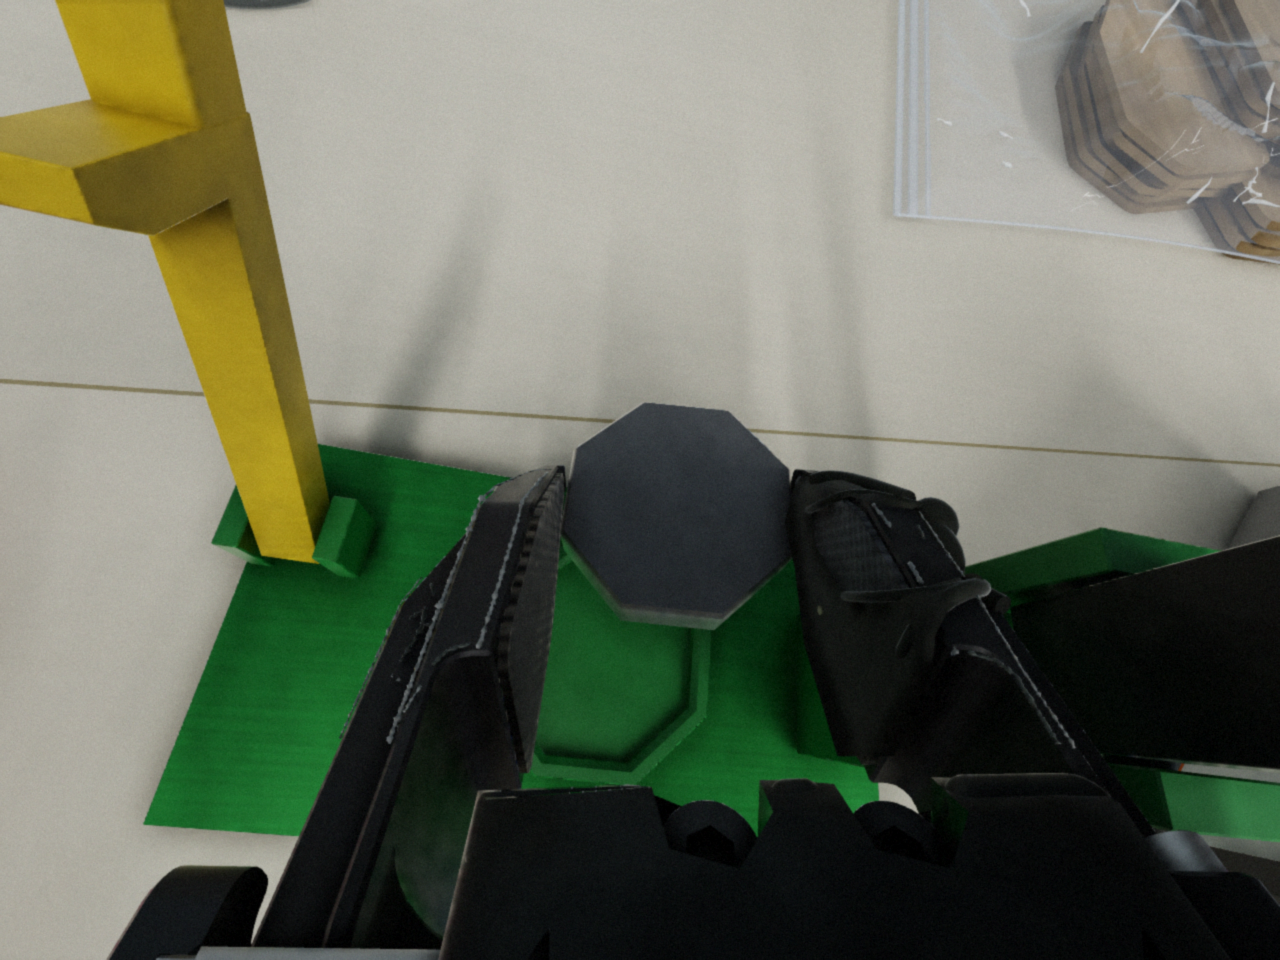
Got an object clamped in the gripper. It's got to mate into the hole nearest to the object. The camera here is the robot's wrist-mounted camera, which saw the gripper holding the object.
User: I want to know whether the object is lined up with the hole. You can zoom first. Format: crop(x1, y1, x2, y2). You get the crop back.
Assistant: crop(440, 350, 1050, 960)
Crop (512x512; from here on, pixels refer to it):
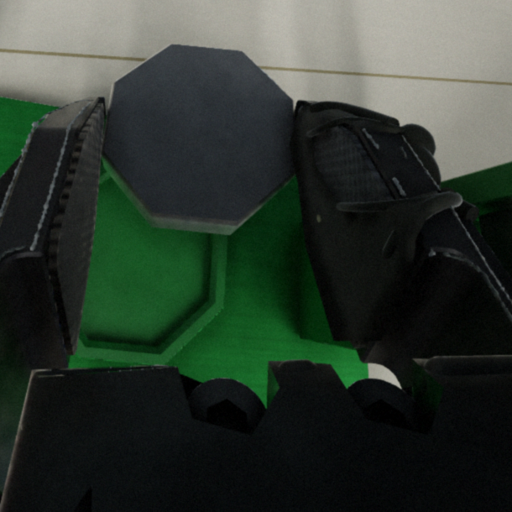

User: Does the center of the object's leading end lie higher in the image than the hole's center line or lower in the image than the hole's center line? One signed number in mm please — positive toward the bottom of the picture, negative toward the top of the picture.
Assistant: -25.2

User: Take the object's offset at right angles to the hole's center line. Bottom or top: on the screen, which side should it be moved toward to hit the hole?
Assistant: bottom

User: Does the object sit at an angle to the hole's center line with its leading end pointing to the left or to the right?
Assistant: Right

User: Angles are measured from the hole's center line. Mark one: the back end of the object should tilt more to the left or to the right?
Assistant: right

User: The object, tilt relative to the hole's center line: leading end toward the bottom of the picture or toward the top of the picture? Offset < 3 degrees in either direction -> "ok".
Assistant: Down

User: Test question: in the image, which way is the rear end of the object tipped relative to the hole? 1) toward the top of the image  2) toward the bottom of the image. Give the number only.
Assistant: 1

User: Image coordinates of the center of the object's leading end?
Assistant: (196, 143)

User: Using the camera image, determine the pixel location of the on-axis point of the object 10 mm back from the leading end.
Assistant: (200, 128)

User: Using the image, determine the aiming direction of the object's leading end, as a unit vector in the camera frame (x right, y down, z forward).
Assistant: [-0.04, 0.44, 0.90]

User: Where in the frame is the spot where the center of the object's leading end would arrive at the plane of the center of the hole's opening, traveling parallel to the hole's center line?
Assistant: (172, 170)

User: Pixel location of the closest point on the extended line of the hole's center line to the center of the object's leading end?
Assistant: (152, 246)
